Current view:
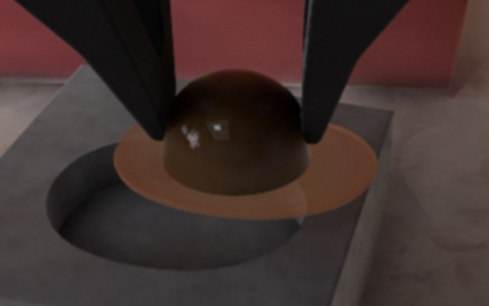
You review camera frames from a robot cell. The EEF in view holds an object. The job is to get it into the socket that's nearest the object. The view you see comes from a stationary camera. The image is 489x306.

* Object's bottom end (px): [247, 158]
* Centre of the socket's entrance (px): [178, 197]
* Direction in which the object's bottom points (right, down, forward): [-0.06, 0.80, 0.59]
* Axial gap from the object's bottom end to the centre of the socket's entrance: 10.4 mm
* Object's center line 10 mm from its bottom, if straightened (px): [245, 113]
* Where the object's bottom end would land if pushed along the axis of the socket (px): [249, 201]

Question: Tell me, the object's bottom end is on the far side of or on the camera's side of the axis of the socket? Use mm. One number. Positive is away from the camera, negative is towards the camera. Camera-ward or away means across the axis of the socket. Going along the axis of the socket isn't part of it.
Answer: -2.6

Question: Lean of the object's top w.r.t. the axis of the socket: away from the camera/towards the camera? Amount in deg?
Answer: 5° away
